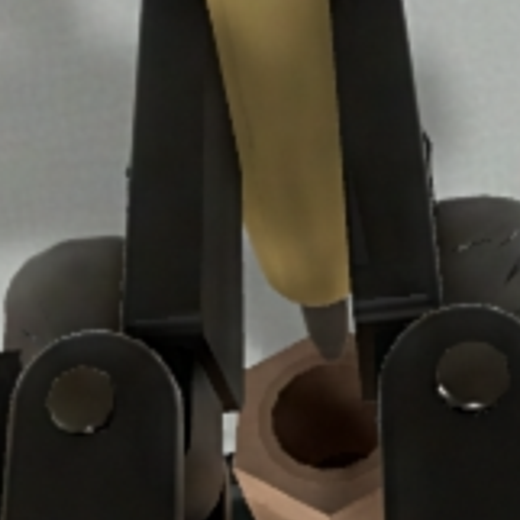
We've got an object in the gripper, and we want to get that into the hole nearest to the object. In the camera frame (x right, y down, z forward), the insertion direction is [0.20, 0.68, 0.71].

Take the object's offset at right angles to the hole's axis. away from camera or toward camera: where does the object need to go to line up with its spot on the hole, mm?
toward camera, 8.1 mm

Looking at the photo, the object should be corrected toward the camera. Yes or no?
Yes

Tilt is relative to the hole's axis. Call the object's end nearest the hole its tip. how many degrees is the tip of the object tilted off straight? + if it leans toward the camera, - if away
+5°

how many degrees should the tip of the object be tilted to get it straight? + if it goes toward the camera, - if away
-5°
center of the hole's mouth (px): [330, 415]
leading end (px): [332, 351]
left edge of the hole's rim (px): [271, 426]
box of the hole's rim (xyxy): [271, 362, 391, 470]
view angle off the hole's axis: 27 deg
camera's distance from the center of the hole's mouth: 13.8 cm
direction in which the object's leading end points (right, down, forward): [0.19, 0.73, 0.65]
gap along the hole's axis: 3.6 mm
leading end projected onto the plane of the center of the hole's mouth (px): [334, 363]
